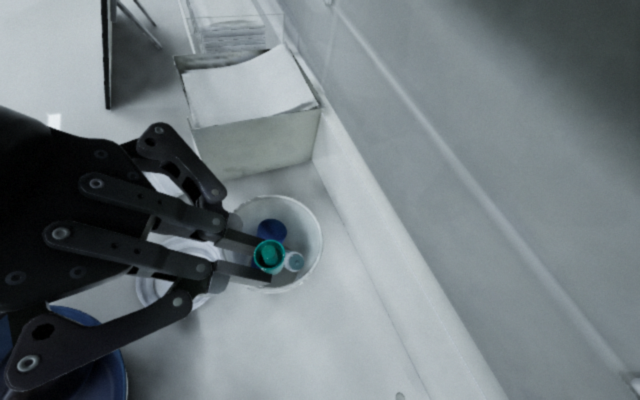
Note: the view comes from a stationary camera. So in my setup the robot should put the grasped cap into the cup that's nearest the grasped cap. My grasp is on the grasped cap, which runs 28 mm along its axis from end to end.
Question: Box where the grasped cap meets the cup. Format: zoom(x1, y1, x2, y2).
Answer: zoom(130, 30, 500, 400)
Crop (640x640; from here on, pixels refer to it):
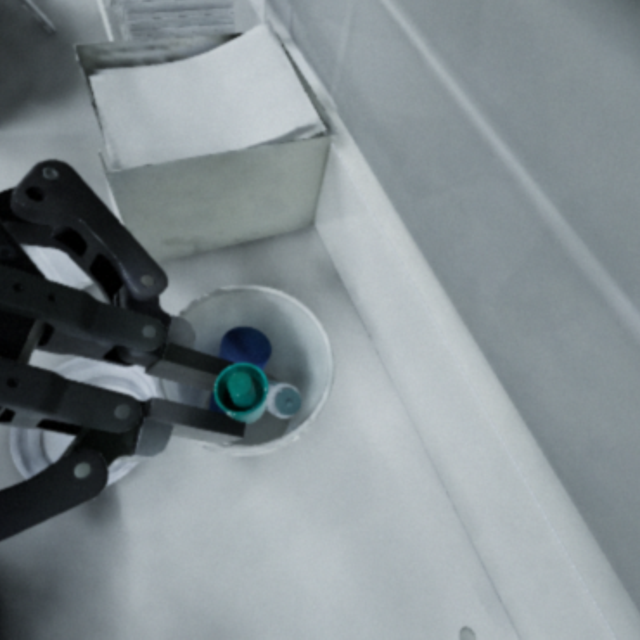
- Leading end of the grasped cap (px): (247, 404)
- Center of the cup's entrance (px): (247, 360)
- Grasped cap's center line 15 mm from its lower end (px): (243, 394)
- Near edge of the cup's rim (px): (249, 447)
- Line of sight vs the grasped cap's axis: 16°
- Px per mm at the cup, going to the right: 2.0
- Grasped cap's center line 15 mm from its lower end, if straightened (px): (246, 394)
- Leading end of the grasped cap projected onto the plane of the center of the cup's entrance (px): (247, 423)
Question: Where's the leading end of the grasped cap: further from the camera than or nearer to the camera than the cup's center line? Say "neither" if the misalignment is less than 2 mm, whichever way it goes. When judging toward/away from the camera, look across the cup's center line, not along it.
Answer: Nearer
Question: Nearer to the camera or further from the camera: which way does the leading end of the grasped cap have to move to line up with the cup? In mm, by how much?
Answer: 31.4 mm further
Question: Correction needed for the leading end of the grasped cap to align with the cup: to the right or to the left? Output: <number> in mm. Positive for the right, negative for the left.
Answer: 0.7
